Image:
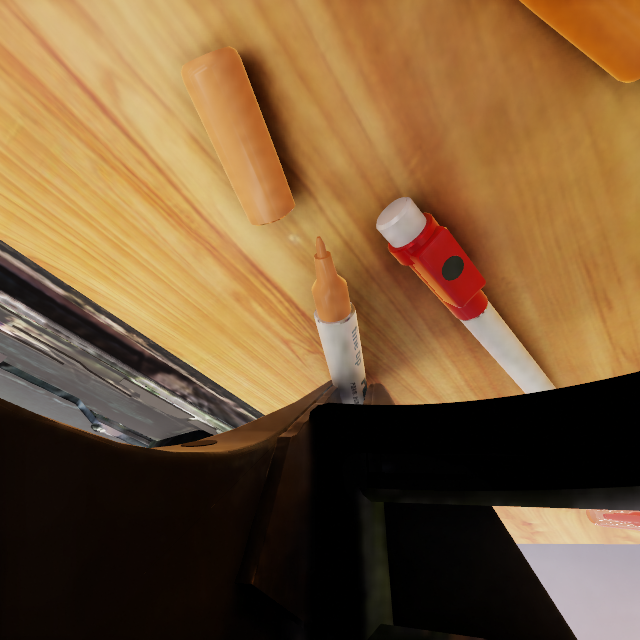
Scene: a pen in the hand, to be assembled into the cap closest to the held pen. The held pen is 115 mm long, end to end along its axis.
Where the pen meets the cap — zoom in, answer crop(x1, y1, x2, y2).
crop(200, 110, 430, 340)
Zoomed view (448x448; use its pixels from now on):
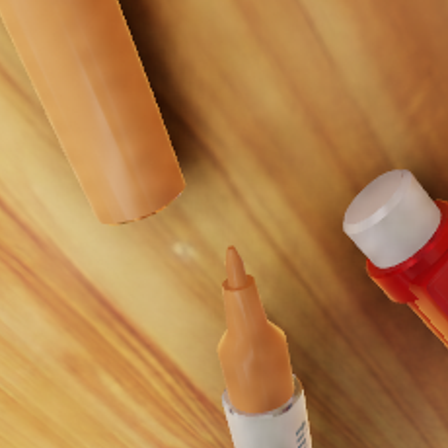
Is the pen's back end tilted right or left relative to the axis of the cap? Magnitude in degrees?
left, 6°
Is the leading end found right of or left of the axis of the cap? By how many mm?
right, 8.8 mm
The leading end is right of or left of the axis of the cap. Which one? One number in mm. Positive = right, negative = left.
8.8
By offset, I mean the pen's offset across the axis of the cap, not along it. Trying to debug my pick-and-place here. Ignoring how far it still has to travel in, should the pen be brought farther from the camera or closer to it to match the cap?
Farther
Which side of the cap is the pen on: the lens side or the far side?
the lens side
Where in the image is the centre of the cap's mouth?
(141, 202)
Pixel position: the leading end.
(230, 247)
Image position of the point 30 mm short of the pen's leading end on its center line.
(267, 418)
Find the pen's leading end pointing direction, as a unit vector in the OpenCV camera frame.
[-0.19, -0.74, -0.65]
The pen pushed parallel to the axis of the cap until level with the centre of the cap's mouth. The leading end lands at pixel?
(214, 198)
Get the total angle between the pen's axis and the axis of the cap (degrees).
6°
